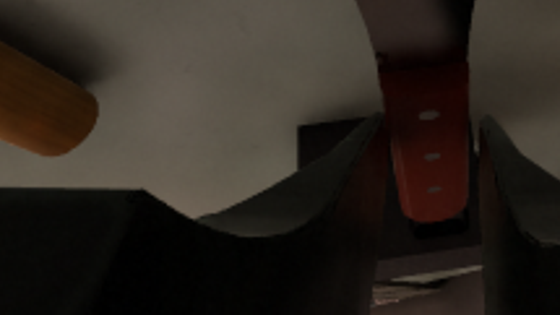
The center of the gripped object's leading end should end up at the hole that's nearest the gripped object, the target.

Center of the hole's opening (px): (439, 218)
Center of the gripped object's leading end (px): (434, 204)
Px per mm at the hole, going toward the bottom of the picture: 2.1
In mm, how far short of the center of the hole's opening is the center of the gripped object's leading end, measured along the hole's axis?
Can't tell exactly when looking along the axis: probably 21 to 48 mm. A look from the side would help.
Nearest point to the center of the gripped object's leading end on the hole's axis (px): (437, 196)
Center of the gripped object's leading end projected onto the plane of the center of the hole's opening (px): (436, 225)
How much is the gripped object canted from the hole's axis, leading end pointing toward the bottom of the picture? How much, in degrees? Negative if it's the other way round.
1
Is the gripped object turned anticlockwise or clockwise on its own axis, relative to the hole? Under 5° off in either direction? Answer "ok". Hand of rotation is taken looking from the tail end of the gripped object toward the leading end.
ok
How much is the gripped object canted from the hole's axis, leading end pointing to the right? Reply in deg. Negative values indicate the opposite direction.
-1
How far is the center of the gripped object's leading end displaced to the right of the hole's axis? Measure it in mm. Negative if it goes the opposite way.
-1
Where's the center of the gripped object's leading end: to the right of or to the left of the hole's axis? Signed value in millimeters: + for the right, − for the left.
-1
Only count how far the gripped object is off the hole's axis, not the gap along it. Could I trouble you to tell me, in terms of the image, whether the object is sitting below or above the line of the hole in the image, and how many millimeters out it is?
Below, 3 mm
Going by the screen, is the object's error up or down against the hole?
The error is down on the screen.
